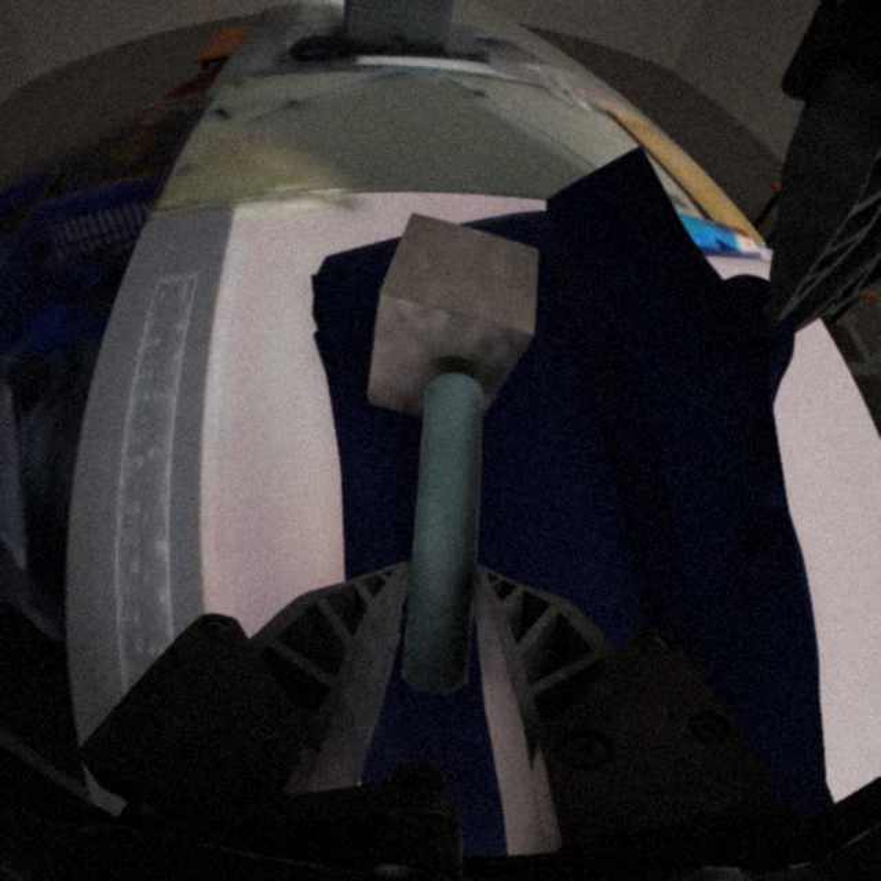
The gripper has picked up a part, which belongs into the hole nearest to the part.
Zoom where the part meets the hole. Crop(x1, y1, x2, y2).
crop(310, 300, 620, 610)
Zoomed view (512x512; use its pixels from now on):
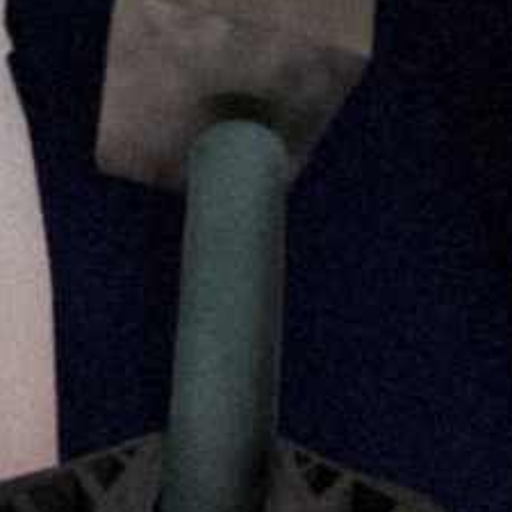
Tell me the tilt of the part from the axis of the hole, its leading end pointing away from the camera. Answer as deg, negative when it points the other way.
-6
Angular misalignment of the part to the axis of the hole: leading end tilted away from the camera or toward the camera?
Toward
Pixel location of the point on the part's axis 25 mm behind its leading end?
(232, 258)
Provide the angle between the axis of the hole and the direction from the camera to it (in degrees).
55
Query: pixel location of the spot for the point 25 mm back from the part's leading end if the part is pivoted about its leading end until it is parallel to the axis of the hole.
(217, 250)
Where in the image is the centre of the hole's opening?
(241, 122)
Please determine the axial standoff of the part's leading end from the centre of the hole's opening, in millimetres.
1.3
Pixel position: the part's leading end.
(239, 134)
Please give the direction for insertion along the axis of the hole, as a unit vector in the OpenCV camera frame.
[0.18, -0.88, 0.45]
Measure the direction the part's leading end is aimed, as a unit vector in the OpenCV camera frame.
[0.07, -0.94, 0.34]
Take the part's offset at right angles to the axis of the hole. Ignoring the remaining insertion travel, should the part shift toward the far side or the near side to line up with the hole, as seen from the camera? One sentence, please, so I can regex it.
It should shift toward the near side.
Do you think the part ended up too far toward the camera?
No
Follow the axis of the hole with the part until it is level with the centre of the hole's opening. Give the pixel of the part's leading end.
(241, 128)
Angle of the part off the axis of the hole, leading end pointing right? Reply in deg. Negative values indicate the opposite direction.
-7
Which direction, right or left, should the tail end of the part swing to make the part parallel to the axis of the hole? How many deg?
7° left
